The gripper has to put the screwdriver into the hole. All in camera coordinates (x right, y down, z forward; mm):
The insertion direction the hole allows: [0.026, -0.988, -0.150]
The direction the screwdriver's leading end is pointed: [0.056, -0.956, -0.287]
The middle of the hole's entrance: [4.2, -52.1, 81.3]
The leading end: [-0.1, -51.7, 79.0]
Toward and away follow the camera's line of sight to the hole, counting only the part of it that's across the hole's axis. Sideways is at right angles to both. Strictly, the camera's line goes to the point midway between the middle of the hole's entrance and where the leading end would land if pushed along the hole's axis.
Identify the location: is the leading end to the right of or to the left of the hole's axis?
Left
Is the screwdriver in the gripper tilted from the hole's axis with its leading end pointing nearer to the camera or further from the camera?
Nearer
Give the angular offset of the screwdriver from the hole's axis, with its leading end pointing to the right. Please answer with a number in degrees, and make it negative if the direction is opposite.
1.8
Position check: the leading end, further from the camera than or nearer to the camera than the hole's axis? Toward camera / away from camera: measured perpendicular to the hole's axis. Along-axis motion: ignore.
Nearer
